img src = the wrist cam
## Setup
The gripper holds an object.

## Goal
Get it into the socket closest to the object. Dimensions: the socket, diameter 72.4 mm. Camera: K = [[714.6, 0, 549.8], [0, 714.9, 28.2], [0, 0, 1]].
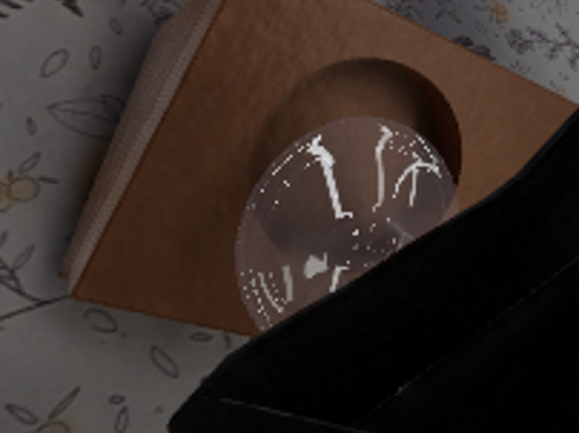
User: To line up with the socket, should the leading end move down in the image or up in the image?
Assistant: Up
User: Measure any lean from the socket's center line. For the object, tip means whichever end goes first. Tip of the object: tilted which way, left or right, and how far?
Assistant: 8° to the left
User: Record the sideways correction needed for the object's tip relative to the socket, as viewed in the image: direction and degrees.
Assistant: Right, 8°
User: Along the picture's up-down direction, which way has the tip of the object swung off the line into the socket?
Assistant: Downward
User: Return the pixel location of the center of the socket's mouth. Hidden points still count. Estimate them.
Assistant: (364, 165)
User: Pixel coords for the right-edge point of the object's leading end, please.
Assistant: (455, 213)
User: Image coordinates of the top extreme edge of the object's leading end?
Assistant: (351, 117)
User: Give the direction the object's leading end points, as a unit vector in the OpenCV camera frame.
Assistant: [-0.65, 0.04, 0.76]
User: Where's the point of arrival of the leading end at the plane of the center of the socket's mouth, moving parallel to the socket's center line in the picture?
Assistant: (332, 212)
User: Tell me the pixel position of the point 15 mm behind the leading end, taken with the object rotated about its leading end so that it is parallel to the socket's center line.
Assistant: (373, 249)
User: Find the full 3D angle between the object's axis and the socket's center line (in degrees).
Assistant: 9
